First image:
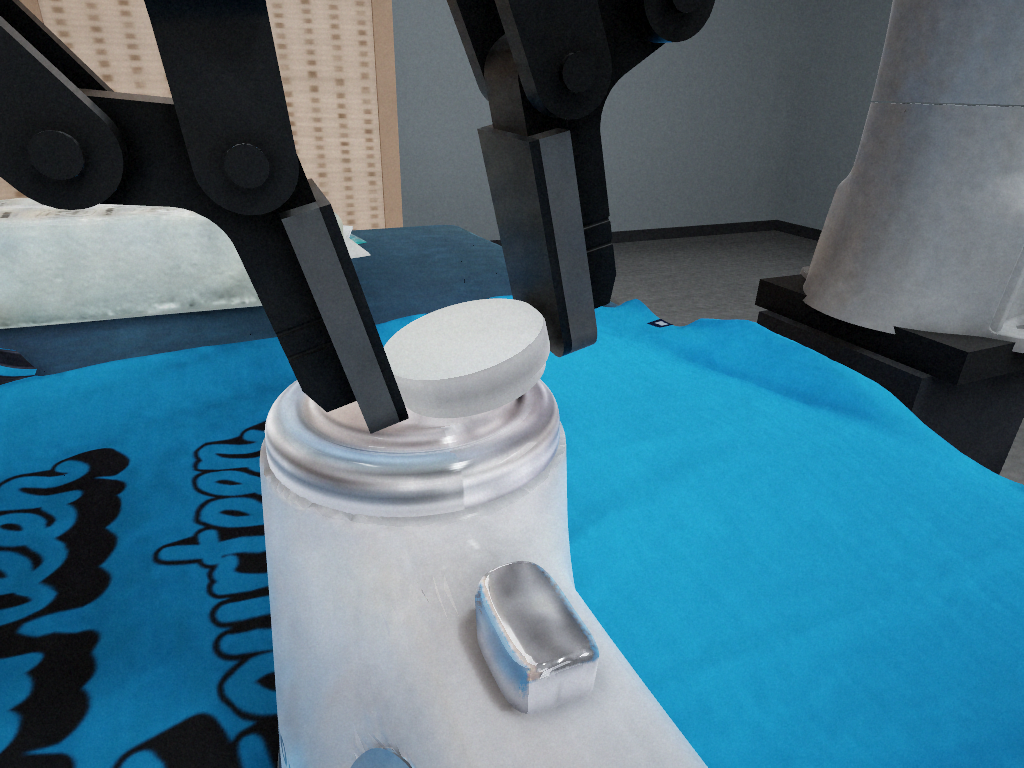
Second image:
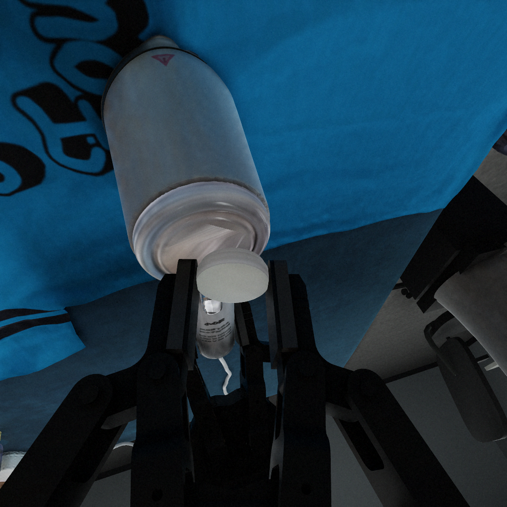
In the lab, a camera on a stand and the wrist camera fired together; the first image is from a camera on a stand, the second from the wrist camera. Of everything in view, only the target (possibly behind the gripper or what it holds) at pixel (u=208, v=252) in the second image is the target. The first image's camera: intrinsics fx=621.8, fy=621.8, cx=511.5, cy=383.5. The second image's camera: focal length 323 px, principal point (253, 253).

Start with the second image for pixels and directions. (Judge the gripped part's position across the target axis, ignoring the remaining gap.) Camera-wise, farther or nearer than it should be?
Farther

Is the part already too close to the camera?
No

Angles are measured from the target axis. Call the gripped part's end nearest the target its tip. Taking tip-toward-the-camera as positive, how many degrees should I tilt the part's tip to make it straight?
1.9 degrees

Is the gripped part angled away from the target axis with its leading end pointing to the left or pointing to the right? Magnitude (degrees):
Right, 14.6°

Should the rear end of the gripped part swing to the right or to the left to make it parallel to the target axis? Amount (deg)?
Right, 14.6°
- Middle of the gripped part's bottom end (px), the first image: (472, 374)
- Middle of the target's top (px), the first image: (416, 387)
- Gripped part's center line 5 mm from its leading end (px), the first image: (466, 351)
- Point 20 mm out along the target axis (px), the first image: (411, 286)
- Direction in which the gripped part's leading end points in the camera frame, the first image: [0.21, 0.84, 0.50]
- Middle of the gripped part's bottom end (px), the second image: (232, 268)
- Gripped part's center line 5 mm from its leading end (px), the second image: (232, 278)
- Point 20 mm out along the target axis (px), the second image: (219, 293)
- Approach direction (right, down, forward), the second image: [-0.29, -0.76, 0.58]
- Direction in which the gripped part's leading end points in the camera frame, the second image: [-0.04, -0.79, 0.62]
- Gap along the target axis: 5 mm
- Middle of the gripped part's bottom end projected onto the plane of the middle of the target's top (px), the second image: (230, 259)
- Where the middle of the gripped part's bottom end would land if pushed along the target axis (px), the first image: (472, 397)

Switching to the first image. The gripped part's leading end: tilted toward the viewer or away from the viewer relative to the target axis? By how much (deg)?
Away, 4.4°

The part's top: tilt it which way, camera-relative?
Away from the camera.
